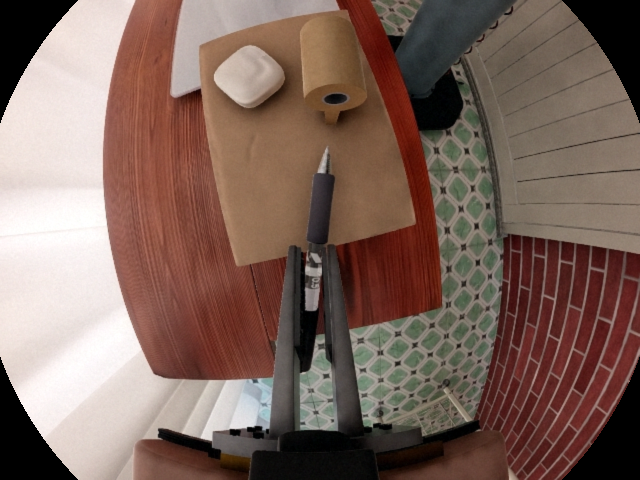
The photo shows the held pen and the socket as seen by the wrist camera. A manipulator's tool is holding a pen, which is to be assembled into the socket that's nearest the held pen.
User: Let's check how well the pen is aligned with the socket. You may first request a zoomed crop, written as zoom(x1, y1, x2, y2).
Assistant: zoom(250, 50, 430, 230)
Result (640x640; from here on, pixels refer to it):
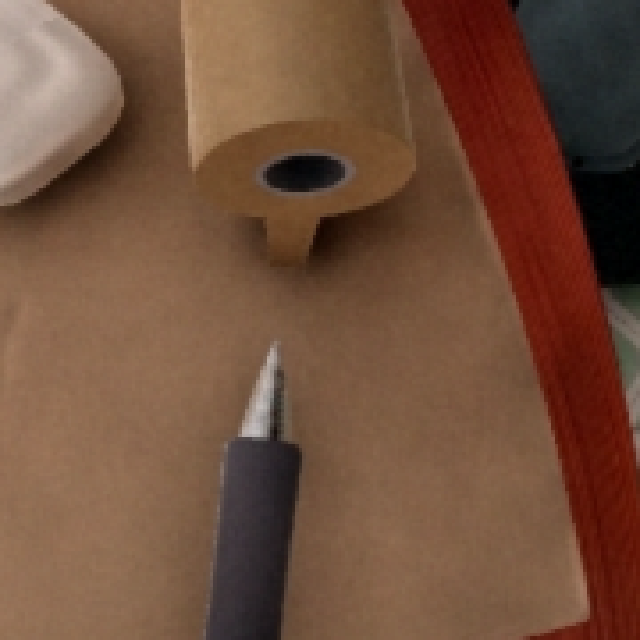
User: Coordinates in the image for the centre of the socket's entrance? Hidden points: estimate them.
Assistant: [304, 174]
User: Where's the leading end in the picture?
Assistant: [276, 340]
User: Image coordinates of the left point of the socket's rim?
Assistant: [263, 177]
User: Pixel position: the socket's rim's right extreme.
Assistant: [346, 171]
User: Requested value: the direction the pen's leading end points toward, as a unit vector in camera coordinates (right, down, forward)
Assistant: [0.11, -0.98, -0.18]
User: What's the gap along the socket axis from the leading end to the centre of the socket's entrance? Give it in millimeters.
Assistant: 29.2 mm
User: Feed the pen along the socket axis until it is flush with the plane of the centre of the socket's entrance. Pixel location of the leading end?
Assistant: [261, 173]
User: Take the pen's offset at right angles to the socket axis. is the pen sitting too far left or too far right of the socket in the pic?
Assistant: too far left
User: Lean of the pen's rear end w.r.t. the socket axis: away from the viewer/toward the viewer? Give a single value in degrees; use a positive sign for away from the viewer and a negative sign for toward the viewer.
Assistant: 3
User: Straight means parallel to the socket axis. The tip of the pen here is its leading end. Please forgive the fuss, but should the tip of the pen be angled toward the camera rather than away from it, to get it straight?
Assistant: No
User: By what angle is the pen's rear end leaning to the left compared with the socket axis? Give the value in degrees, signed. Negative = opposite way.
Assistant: 11
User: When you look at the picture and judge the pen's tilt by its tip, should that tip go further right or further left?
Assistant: The tip should go further left.
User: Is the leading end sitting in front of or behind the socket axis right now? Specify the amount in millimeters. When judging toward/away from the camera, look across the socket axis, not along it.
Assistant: in front, 1.5 mm
